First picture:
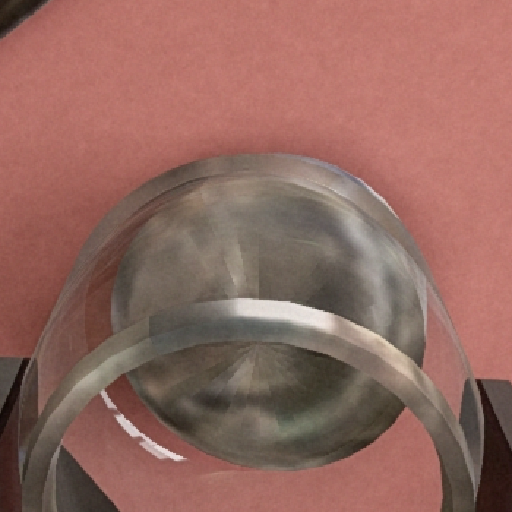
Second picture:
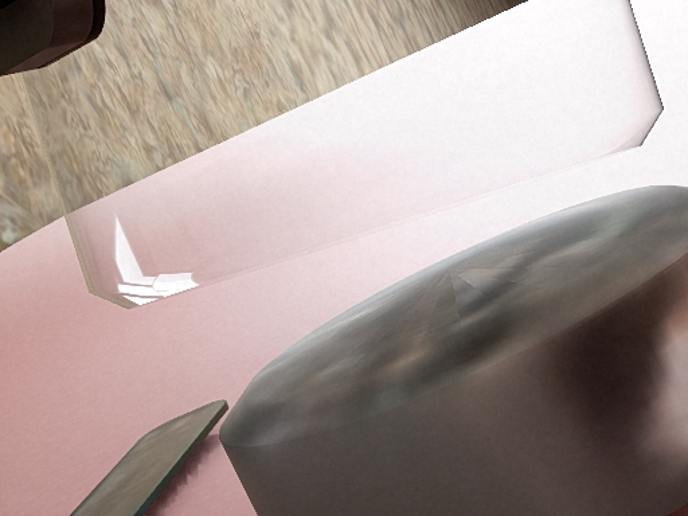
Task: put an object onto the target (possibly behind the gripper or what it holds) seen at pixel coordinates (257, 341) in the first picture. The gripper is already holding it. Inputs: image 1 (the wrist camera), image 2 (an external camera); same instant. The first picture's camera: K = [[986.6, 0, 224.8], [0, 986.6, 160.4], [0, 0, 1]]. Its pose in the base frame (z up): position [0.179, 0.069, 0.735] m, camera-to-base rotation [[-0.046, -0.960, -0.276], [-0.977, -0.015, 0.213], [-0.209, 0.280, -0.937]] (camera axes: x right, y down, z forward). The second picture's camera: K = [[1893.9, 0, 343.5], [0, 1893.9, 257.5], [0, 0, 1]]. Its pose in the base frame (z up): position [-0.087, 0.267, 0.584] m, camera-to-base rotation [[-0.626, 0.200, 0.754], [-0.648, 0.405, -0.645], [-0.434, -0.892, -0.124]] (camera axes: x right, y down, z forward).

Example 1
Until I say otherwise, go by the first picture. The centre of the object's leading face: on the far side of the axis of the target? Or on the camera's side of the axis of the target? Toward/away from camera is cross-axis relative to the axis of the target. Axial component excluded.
camera's side

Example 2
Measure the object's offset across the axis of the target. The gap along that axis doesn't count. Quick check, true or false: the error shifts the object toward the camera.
True

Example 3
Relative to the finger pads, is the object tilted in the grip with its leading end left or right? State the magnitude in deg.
1 deg right

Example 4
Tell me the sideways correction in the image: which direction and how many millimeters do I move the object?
Right, 2.5 mm

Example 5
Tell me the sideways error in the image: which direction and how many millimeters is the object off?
Left, 2.5 mm

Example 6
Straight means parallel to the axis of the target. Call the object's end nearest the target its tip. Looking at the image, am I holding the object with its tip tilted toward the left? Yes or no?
Yes

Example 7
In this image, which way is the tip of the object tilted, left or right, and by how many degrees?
Left, 10 degrees
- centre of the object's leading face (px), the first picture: [250, 327]
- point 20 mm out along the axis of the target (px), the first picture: [239, 388]
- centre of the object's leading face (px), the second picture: [384, 227]
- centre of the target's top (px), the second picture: [447, 273]
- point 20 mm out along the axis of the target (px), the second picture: [378, 128]
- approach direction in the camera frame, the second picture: [0.43, 0.89, 0.12]
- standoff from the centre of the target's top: 8.0 mm
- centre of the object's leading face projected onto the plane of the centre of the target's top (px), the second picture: [411, 283]
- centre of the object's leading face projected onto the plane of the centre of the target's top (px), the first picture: [257, 310]

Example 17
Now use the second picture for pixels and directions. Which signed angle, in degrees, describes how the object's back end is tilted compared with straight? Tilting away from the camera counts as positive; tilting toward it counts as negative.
+6°

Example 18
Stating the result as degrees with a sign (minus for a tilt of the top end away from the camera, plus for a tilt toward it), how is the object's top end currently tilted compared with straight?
-6°
